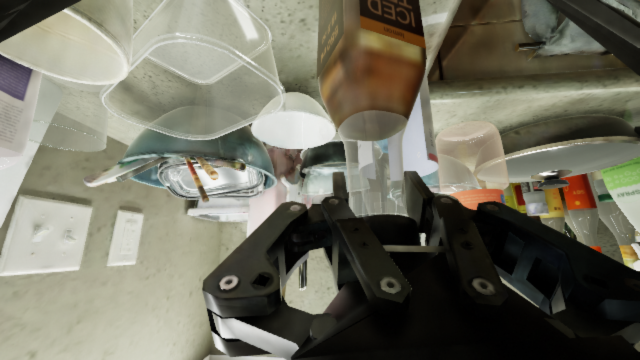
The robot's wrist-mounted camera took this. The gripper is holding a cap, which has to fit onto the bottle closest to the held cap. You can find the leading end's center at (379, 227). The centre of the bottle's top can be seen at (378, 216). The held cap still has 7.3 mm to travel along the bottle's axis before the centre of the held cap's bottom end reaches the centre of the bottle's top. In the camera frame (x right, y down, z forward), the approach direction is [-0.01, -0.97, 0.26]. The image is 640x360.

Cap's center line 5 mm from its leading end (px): (380, 235)
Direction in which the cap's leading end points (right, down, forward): [0.00, -0.88, 0.47]
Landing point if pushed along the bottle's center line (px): (378, 214)
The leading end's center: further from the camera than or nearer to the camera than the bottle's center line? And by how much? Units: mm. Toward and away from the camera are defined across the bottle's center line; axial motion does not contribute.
Hard to tell from this view: somewhere between 19.0 mm nearer and 3.0 mm further. A closer look or another angle would help.
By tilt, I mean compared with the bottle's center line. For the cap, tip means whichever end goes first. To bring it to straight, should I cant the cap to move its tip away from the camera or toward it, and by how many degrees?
Tip toward the camera, 13°
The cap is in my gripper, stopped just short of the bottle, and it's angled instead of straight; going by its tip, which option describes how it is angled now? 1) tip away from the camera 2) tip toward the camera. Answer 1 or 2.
1
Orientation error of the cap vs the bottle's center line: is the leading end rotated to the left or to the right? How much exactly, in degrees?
Left, 2 degrees
